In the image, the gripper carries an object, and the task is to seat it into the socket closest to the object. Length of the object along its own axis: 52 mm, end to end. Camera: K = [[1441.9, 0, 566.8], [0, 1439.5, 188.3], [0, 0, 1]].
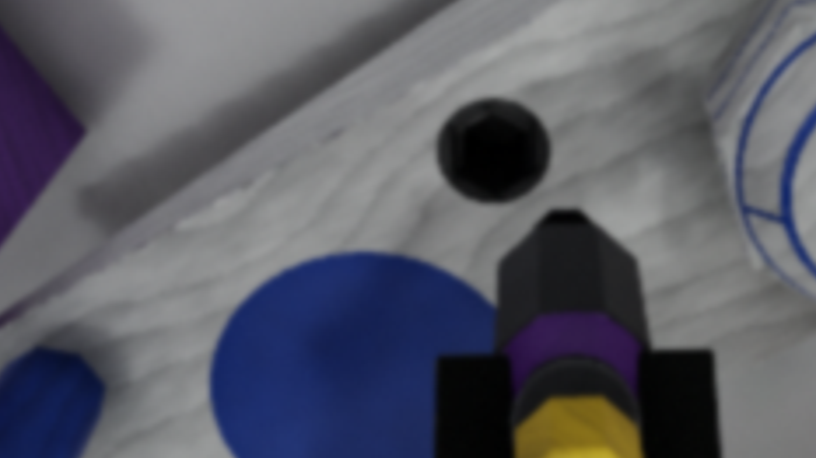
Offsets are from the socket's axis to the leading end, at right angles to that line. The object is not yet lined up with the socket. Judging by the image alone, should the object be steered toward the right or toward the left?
Toward the left
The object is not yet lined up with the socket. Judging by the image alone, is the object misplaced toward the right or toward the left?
Toward the right
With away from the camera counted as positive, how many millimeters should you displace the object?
-1 mm
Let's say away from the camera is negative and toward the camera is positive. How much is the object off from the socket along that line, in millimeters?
-1 mm
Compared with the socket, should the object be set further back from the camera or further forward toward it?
Further forward
